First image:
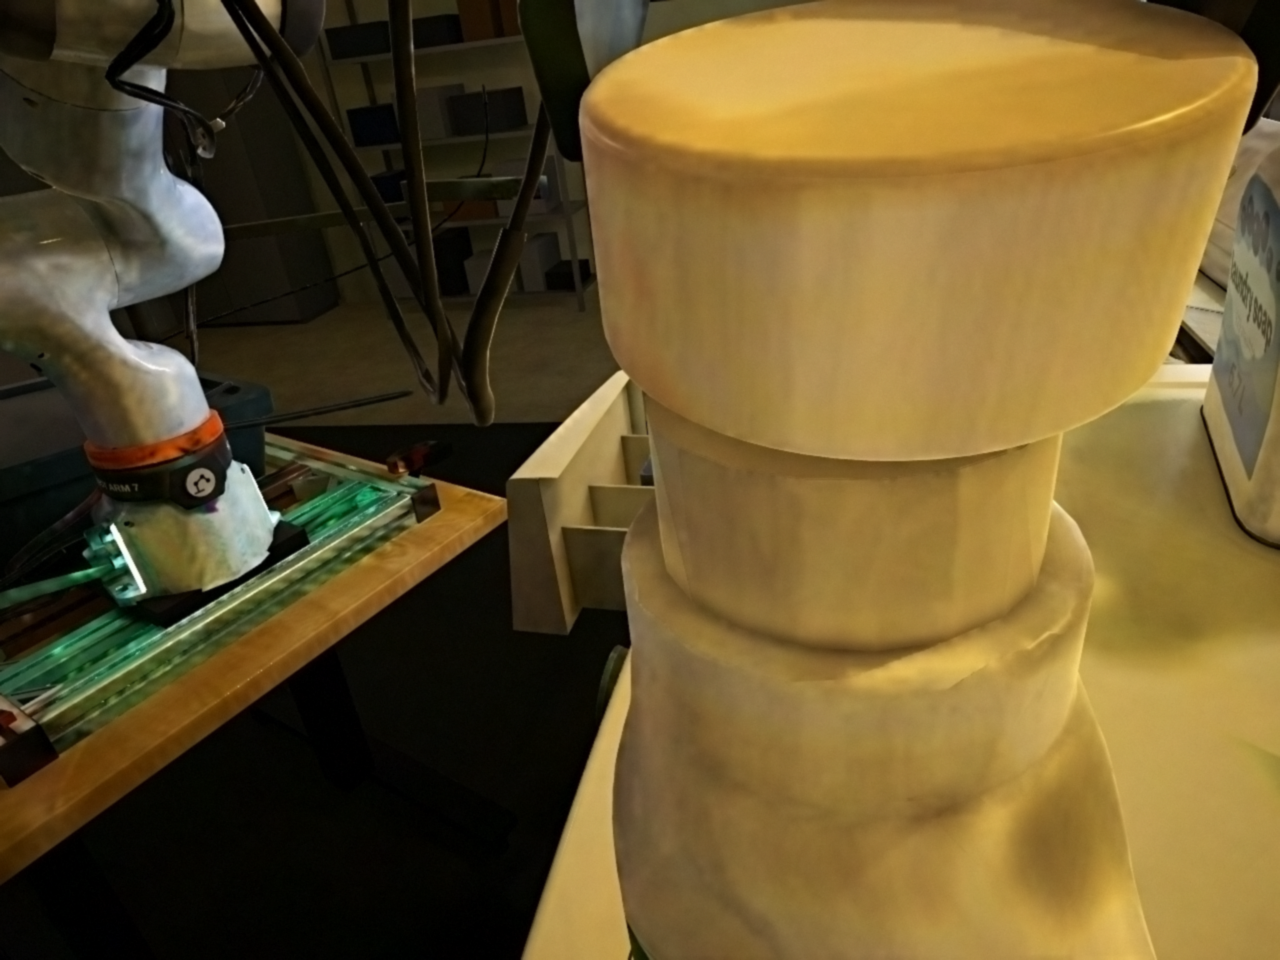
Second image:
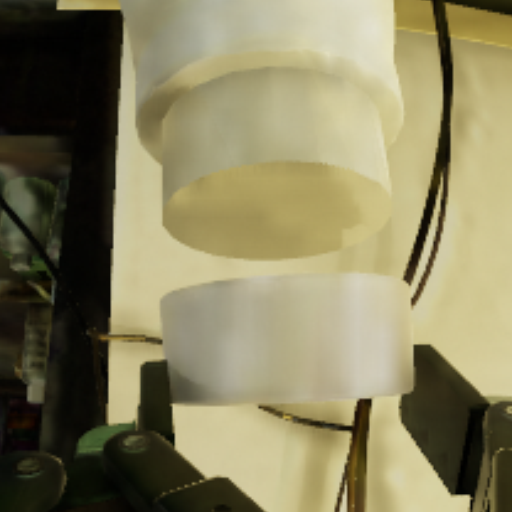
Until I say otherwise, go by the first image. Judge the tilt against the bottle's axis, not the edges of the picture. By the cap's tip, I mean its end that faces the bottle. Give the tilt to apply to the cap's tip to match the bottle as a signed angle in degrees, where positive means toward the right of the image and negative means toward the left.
+3°
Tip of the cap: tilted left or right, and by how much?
Left by 3°
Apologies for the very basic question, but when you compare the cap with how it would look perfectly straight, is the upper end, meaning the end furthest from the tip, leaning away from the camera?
No
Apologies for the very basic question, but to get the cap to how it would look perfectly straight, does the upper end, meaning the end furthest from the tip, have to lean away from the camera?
Yes
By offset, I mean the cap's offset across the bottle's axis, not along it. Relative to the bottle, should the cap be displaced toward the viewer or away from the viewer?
Away from the viewer
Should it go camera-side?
No.
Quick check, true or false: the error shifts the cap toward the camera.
True
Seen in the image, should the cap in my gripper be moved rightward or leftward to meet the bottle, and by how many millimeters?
Leftward, 2.4 mm
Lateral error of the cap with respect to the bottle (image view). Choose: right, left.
Right
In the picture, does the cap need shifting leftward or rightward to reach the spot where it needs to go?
It needs shifting leftward.
